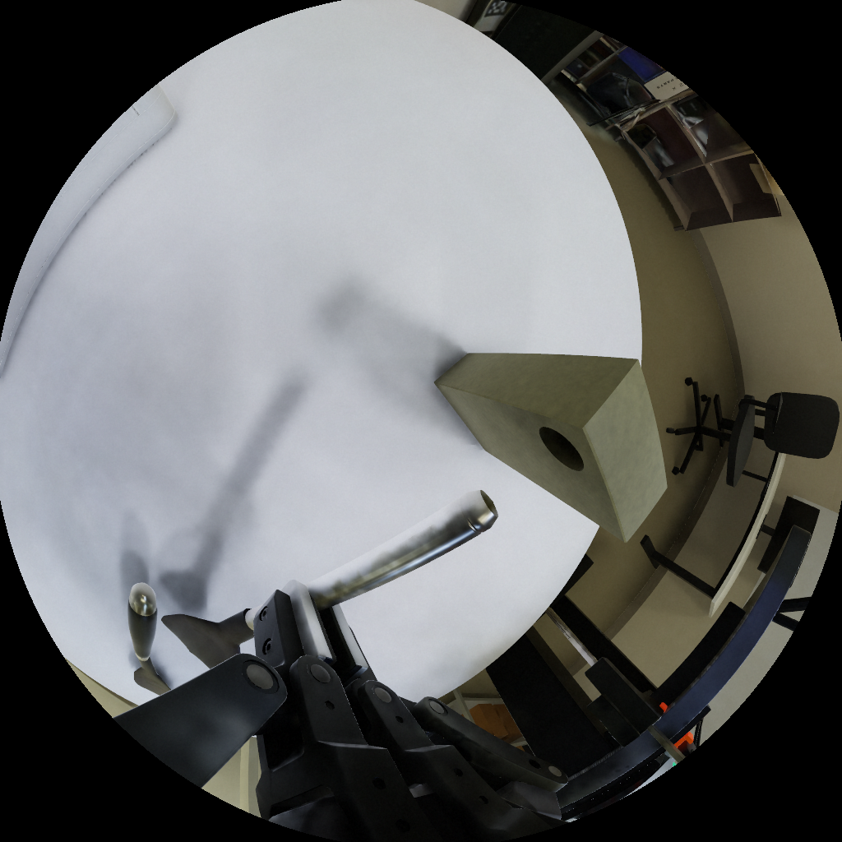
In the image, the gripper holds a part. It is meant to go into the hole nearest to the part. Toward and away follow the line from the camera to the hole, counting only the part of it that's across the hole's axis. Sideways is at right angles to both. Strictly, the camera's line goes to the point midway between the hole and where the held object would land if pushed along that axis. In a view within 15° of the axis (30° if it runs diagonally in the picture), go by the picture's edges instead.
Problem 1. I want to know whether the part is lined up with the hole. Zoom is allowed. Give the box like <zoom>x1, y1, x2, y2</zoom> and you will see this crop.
<zoom>340, 400, 610, 670</zoom>
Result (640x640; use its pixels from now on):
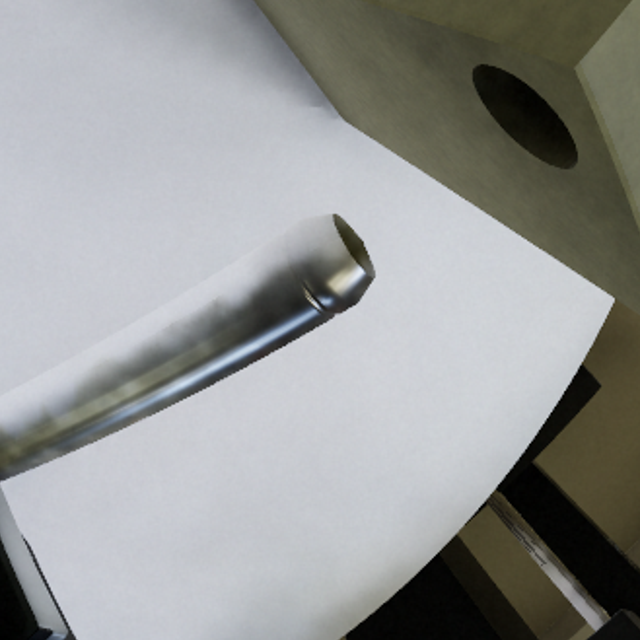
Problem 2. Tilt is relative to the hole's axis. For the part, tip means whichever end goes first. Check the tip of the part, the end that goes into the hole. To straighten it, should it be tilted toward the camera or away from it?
Away from it
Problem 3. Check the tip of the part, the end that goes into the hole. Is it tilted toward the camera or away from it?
Toward the camera
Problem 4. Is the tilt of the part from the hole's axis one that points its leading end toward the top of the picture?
no
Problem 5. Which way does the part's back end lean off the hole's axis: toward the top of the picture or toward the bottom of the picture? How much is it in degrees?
up, 8.0 degrees
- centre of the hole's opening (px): (523, 117)
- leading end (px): (362, 239)
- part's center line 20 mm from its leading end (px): (210, 337)
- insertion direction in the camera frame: [0.75, -0.65, 0.07]
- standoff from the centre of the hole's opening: 21.7 mm
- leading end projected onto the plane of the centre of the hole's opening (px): (506, 98)
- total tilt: 14.6 degrees
